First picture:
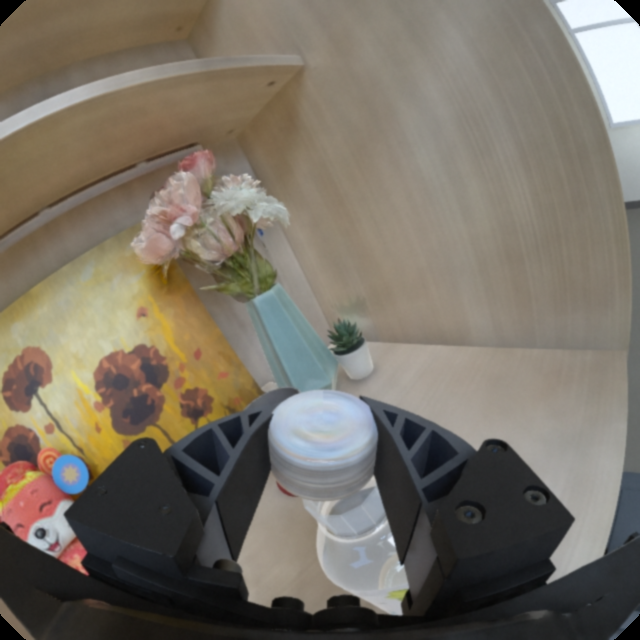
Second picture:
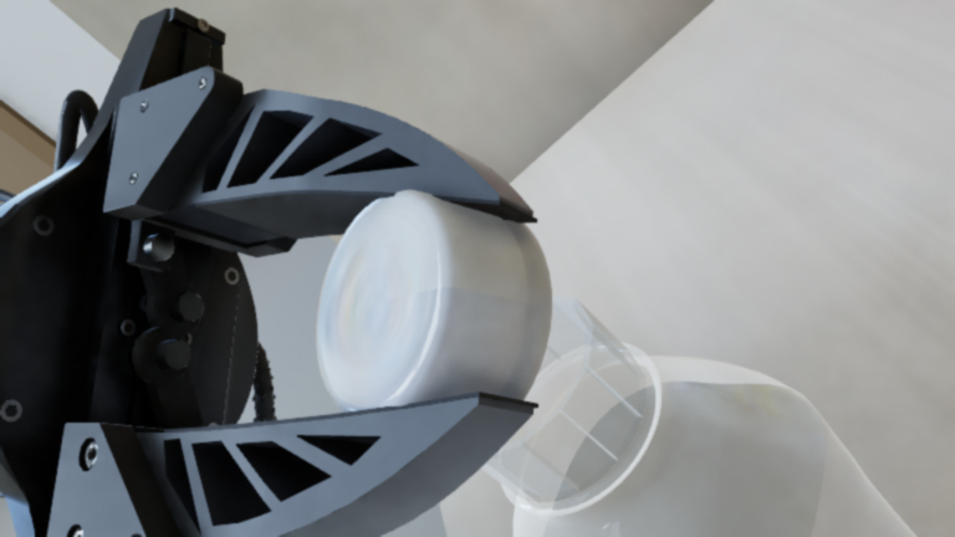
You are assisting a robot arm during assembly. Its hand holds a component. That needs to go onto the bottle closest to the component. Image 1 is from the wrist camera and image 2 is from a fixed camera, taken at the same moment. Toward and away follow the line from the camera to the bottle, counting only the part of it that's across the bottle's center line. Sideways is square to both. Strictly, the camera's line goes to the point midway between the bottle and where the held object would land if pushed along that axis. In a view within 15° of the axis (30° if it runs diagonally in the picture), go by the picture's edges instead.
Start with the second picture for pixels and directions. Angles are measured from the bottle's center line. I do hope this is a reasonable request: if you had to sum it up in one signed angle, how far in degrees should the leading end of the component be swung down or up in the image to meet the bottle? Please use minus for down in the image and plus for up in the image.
-22°

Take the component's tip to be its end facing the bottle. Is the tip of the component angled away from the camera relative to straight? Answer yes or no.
yes

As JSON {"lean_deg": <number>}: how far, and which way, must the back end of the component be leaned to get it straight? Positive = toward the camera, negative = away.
{"lean_deg": -12}

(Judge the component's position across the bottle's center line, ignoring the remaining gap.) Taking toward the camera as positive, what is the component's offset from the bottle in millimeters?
1.4 mm

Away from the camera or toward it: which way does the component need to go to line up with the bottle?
away

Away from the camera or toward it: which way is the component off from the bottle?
toward

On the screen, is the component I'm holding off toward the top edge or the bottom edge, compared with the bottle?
top

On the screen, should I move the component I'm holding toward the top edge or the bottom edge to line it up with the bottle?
bottom
